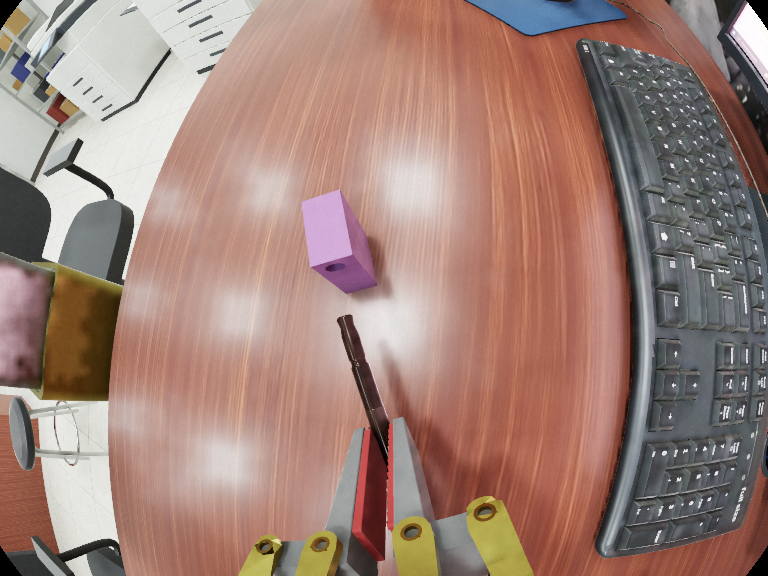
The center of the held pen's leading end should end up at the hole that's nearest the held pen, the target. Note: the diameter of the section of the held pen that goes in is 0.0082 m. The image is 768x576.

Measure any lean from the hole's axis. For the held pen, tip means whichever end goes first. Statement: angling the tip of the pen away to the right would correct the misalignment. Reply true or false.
true
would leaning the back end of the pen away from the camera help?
no
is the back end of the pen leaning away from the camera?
yes
